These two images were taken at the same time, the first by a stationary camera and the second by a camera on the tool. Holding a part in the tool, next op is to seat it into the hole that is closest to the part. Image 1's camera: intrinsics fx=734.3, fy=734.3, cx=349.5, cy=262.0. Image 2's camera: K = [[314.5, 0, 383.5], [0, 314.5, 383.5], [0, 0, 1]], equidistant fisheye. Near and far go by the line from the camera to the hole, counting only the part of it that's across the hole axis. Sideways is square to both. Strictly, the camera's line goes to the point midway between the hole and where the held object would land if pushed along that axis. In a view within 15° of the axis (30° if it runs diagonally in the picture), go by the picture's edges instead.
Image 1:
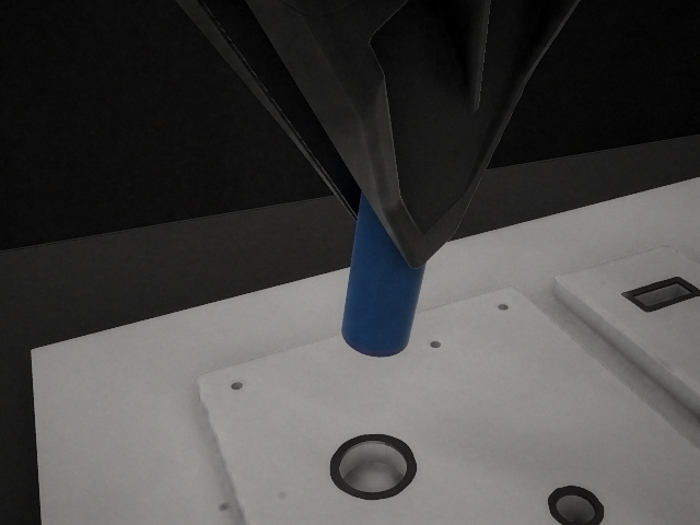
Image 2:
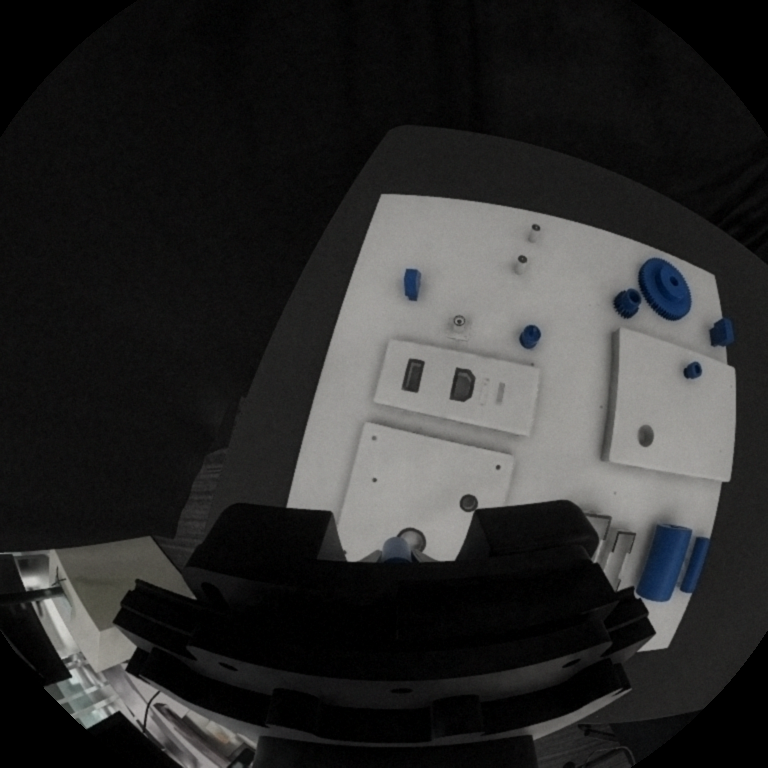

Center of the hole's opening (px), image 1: (372, 465)
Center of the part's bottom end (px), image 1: (375, 334)
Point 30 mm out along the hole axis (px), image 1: (369, 373)
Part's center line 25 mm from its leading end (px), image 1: (391, 249)
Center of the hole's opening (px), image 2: (410, 542)
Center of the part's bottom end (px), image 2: (396, 549)
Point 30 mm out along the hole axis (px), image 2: (404, 555)
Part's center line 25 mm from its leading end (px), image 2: (396, 559)
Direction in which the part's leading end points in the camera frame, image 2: [0.03, 0.29, 0.96]
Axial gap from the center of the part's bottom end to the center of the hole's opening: 35.9 mm
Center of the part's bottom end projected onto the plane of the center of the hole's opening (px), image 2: (404, 534)
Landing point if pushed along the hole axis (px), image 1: (378, 444)
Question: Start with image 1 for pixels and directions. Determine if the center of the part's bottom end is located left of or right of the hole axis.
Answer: Right
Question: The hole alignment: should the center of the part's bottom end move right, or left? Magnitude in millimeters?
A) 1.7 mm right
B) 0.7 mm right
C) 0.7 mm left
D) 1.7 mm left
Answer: D
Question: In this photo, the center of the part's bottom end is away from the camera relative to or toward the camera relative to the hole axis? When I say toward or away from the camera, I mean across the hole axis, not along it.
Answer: Away
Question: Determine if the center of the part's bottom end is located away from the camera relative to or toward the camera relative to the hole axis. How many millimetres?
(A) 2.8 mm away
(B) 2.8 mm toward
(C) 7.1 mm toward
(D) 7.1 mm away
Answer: D
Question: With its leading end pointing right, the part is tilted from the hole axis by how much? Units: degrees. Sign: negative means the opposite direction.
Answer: -9
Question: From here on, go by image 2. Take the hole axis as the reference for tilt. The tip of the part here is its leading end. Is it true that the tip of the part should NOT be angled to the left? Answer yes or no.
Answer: yes
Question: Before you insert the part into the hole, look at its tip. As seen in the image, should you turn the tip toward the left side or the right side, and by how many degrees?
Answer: The right side, 7 degrees
